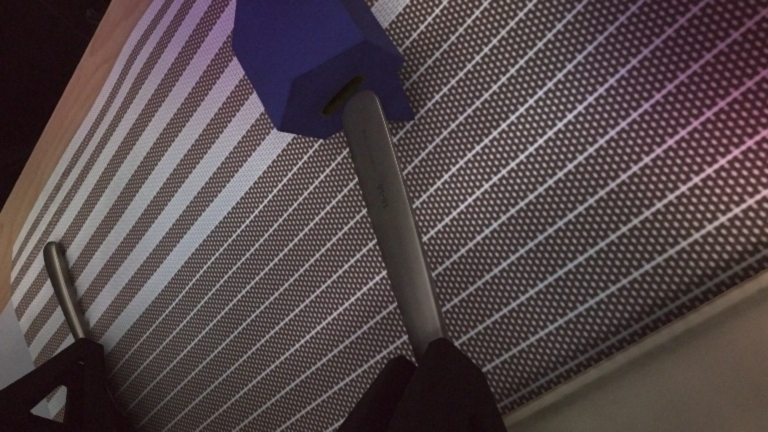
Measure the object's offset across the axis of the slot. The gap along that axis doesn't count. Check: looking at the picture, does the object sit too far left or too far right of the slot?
Too far right
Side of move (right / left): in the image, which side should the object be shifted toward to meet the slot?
Left
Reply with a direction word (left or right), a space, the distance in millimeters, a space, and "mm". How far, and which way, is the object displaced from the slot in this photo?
right 3.3 mm
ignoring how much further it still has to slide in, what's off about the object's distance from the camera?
it's too close
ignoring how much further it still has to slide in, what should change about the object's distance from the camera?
make it farther
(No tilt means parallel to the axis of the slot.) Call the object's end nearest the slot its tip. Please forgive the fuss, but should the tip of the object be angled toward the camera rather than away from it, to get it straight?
Yes
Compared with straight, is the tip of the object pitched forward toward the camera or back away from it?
The tip is pitched back away from the camera.
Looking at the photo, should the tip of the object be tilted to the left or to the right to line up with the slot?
To the left.
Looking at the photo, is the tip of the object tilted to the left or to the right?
To the right.
